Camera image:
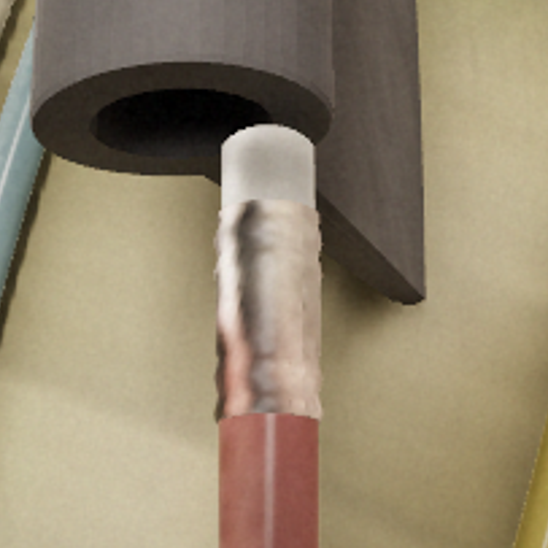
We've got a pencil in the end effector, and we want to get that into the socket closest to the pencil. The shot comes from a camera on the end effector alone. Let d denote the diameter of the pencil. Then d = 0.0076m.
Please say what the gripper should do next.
Tilt the pencil's tail end 3° away from the viewer, pivoting on its leading end. Move the pencil 6 mm to the left. Then guide it straight in.
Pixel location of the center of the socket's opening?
(181, 125)
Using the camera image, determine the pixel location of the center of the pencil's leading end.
(268, 139)
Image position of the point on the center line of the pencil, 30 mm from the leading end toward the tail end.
(268, 519)
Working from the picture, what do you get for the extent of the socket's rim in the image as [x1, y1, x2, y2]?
[90, 88, 272, 157]
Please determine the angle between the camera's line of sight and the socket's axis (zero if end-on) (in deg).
65°
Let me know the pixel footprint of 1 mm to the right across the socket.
13.8
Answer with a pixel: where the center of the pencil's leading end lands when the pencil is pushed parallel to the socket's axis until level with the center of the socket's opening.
(267, 126)
